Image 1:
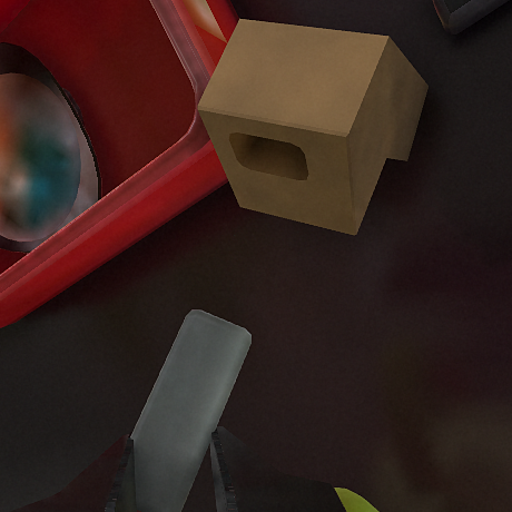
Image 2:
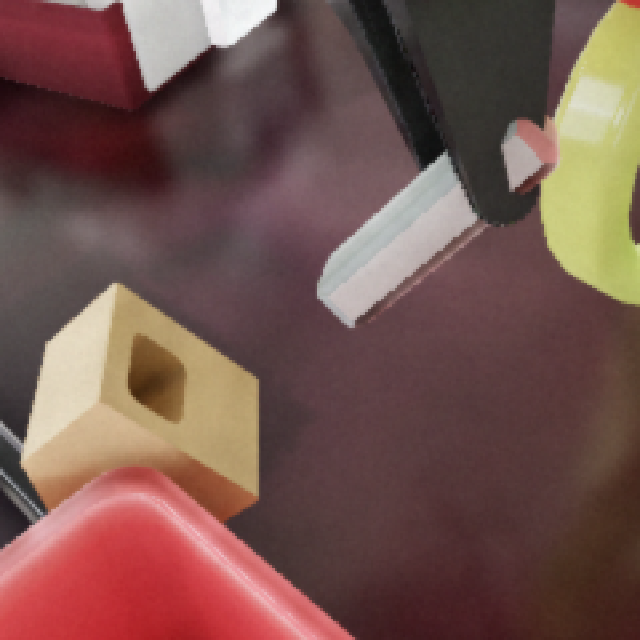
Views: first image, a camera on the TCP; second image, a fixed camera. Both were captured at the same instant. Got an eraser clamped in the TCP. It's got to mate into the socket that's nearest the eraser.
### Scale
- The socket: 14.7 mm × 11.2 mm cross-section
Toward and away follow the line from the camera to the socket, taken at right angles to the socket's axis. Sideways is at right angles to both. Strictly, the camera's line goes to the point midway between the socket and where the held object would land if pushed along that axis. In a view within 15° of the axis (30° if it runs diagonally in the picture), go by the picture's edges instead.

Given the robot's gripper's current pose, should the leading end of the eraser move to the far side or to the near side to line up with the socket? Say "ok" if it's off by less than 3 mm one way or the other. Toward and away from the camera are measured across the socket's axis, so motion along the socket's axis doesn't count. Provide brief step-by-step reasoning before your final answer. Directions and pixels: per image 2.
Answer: Image 2: leading end at (337, 298), socket at (157, 377)
Image 1: leading end at (222, 323), socket at (269, 157)
Let g be the gap along the axis, d the offset away from image 2's camera, and s the offset downward in image 2
s ≈ 6.7 mm
In image 2 it looks 27.6 mm out along the axis: 0.82 g + 0.58 d - 0.02 s = 27.6
In image 1 it looks 4.5 mm across the axis (right is positive): 0.99 d - 0.15 s = 4.5
Solving: g = 29.9 mm, d = 5.6 mm
Answer: Near side
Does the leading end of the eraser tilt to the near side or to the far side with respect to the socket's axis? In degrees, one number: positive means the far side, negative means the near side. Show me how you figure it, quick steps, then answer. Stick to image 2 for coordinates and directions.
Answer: Leading end at (337, 298)
30 mm back along its center line: (504, 155)
If it were straight, that would be at (515, 168)
The difference has a component of 0.9 px to the near side
At about 1.67 px/mm, that's 0.9 / 1.67 = 0.5 mm
Its rear end leans asin(0.5 / 30) = 1° that way, so its leading end points to the far side
Answer: 1
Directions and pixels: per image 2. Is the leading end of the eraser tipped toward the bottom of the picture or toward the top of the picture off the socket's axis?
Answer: Down
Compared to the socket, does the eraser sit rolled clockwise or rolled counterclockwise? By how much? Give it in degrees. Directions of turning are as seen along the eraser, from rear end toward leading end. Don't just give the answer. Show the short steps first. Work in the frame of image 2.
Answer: Across its leading end, its midline runs from (316, 277) to (359, 318)
Matched to the socket, that would run from (315, 282) to (359, 312)
So it's rolled about 19° clockwise
Answer: 19° clockwise
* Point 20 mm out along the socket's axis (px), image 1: (226, 253)
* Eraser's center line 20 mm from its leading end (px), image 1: (177, 424)
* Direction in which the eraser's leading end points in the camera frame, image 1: [0.38, -0.88, 0.28]
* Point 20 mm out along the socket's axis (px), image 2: (246, 308)
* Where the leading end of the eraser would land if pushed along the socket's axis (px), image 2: (198, 399)
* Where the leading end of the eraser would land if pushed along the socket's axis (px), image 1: (281, 185)
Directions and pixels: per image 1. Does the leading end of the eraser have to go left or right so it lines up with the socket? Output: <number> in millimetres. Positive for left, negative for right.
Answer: 4.3
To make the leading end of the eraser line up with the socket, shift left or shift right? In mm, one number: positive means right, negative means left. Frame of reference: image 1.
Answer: -4.3
